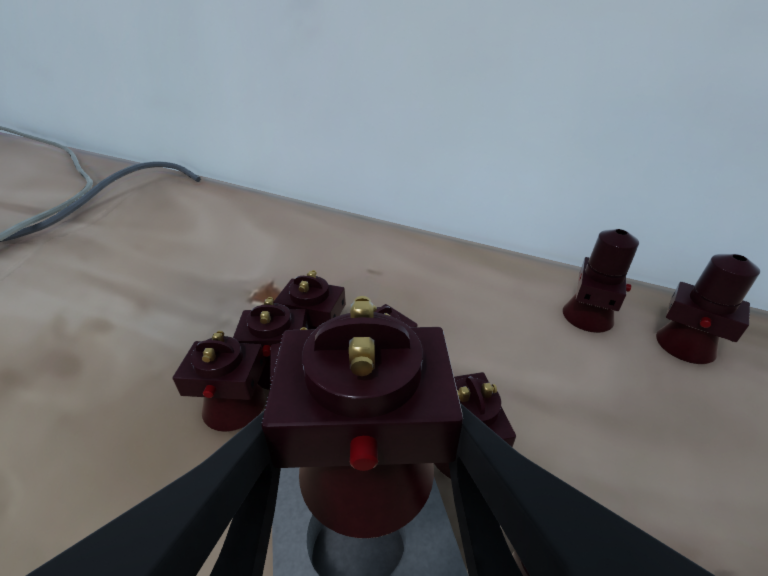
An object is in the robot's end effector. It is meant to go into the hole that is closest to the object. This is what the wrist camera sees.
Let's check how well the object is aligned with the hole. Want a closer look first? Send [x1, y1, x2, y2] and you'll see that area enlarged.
[100, 126, 550, 576]
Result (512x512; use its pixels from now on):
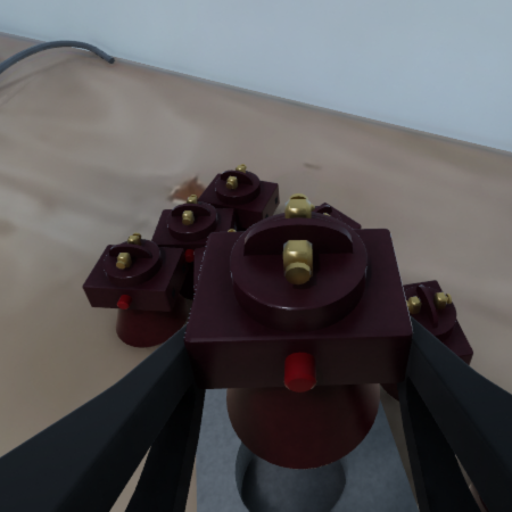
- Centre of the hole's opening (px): (292,462)
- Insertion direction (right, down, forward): [0.00, 0.80, 0.60]
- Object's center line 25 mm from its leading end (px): (301,335)
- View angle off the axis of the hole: 22.2°
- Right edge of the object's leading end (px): (378,380)
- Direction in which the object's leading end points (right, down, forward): [-0.01, 0.81, 0.59]
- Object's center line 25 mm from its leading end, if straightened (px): (301,336)
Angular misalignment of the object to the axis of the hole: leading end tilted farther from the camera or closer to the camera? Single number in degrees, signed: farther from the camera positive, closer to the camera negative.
-0.9
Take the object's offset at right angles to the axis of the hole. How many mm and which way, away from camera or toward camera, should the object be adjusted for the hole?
10 mm away from the camera.
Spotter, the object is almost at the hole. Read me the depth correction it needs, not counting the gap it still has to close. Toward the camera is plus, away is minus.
-10 mm
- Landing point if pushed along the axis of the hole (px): (308,489)
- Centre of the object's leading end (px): (303,387)
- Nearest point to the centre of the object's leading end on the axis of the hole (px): (282,357)
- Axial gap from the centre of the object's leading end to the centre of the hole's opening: 73 mm
